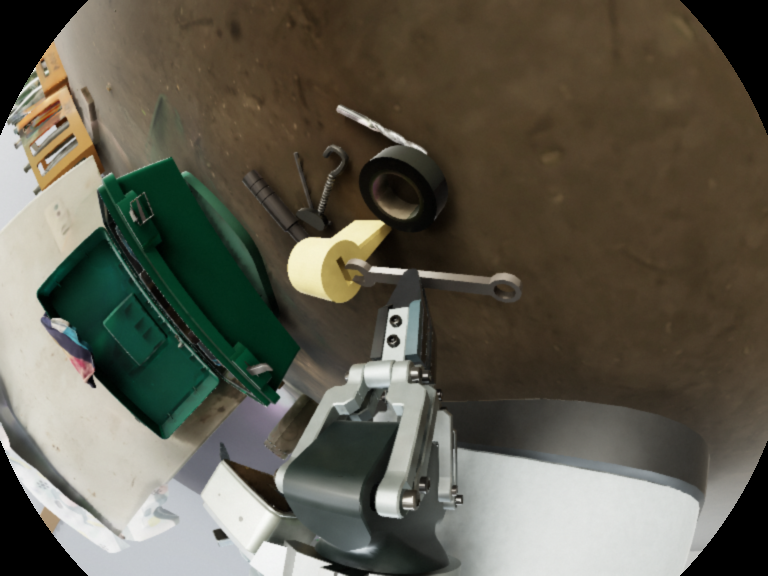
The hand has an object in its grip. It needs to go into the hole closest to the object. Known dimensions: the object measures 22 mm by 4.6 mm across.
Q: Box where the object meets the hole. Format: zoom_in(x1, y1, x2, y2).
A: zoom_in(310, 180, 480, 350)
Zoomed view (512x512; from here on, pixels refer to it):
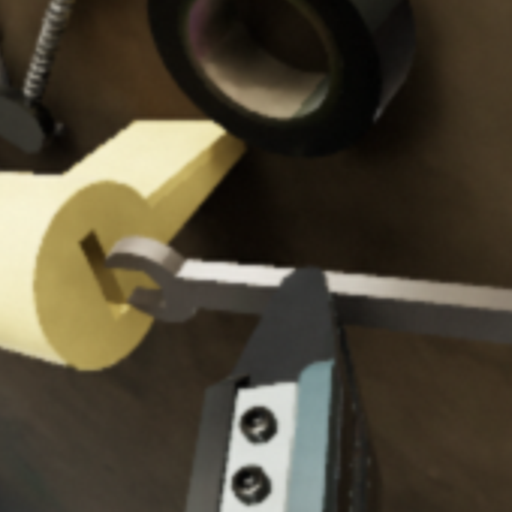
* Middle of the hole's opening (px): [104, 275]
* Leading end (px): [120, 277]
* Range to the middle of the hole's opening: 19.4 cm
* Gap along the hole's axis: 7 mm
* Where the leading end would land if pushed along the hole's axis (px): [98, 273]
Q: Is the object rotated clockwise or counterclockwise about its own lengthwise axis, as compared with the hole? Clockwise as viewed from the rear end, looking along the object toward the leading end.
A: Counterclockwise
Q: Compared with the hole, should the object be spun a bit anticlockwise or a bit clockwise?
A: clockwise
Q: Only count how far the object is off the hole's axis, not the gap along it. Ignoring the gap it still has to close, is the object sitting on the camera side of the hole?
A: Yes
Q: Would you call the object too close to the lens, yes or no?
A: Yes
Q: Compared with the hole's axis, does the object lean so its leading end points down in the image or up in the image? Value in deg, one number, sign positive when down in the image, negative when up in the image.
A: 3
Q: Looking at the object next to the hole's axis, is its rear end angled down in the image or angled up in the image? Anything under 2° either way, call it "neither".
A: Up
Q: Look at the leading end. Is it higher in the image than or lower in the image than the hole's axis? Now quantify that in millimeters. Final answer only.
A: 0 mm
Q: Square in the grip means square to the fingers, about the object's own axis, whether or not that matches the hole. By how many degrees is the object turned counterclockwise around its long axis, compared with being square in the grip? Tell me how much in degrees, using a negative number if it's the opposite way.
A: 0
